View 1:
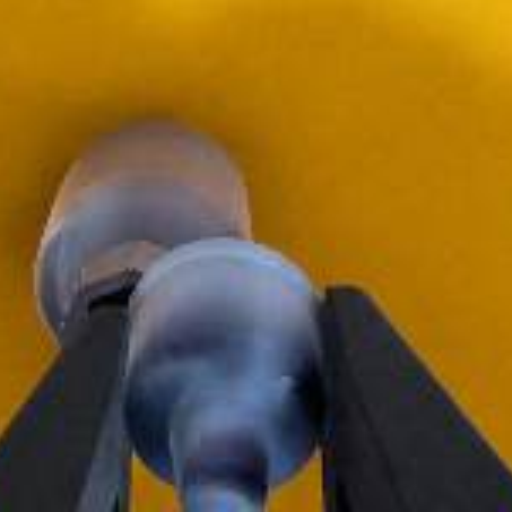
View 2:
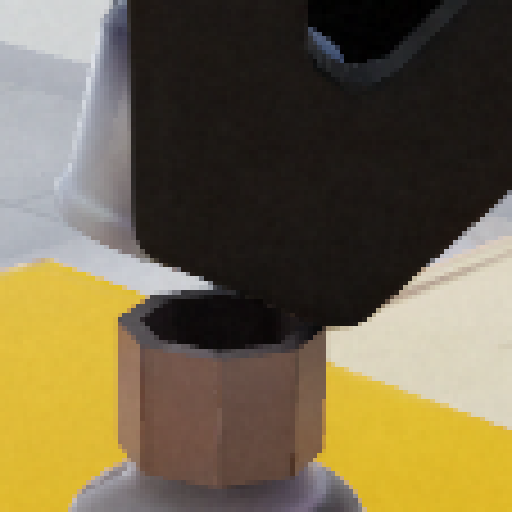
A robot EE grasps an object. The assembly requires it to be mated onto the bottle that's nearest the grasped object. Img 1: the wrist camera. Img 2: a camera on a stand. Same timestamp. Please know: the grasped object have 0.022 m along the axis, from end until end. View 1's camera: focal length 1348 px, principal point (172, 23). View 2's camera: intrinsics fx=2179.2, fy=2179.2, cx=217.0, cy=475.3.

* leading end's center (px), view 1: (227, 324)
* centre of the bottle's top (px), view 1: (131, 339)
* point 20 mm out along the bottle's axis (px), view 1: (108, 447)
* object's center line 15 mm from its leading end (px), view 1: (225, 440)
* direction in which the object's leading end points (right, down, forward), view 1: [0.05, -0.35, 0.93]
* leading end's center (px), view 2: (184, 229)
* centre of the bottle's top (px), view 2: (221, 321)
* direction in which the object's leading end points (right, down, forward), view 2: [-0.22, 0.88, 0.42]
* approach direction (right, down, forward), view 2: [-0.01, 0.91, 0.42]
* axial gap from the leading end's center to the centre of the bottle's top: 3 mm
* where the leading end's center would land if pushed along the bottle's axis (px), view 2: (184, 274)
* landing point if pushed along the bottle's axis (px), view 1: (227, 311)

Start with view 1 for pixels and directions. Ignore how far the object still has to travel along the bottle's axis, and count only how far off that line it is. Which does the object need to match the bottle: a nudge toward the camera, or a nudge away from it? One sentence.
It needs a nudge away from the camera.

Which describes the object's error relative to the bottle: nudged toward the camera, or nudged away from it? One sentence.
It's nudged toward the camera.

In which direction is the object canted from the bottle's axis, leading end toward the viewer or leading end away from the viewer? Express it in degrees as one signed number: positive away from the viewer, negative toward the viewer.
-12

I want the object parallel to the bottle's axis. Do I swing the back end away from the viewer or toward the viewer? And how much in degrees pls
12° toward

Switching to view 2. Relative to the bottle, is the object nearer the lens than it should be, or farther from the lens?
Farther

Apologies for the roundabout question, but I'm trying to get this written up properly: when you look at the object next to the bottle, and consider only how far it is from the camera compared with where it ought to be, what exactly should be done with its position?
Move it closer to the camera
